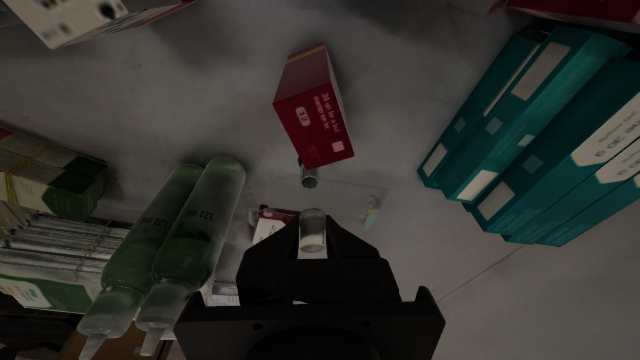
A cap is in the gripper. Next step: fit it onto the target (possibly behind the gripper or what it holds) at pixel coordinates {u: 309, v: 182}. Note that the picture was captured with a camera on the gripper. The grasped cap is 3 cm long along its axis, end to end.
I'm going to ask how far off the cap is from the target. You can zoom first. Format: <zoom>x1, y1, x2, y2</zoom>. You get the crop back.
<zoom>280, 150, 410, 280</zoom>
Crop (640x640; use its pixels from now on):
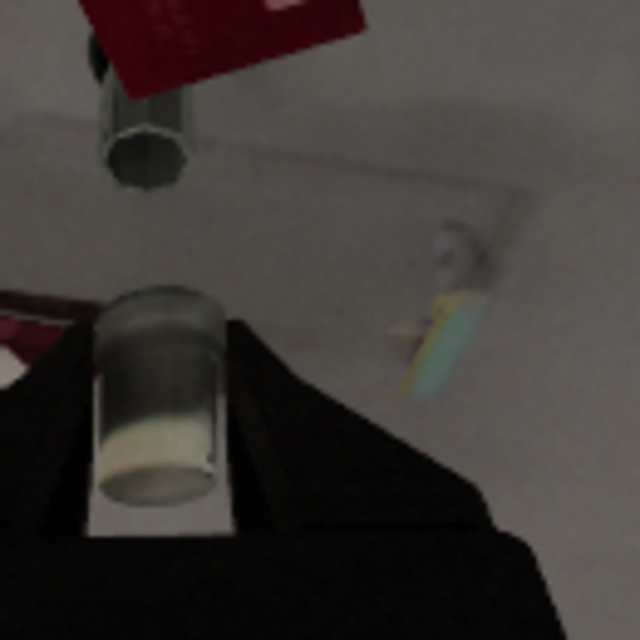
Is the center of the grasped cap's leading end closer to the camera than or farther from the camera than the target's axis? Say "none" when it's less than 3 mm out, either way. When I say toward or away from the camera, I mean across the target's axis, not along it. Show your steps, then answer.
Leading end at (161, 316), target at (146, 161)
Gap along the axis ≈ 25.5 mm
Pushed straight on, it lands at (161, 209)
Its miss has a component of 48.5 px farther from the camera
Scale that way ≈ 4.03 px/mm
Offset = 48.5 / 4.03 = 12.0 mm
So: Farther
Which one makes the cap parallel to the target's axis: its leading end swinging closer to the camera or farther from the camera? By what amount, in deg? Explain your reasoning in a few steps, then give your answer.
Leading end at (161, 316)
20 mm back along its center line: (159, 428)
If it were straight, that would be at (160, 416)
The difference has a component of 15.0 px farther from the camera
At about 3.8 px/mm, that's 15.0 / 3.8 = 3.9 mm
Its tail end leans asin(3.9 / 20) = 11° that way, so its leading end points closer to the camera
So: 11° farther
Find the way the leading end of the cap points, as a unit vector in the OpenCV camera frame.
[-0.01, -0.79, 0.61]
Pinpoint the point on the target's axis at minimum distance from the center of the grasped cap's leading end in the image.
(144, 266)
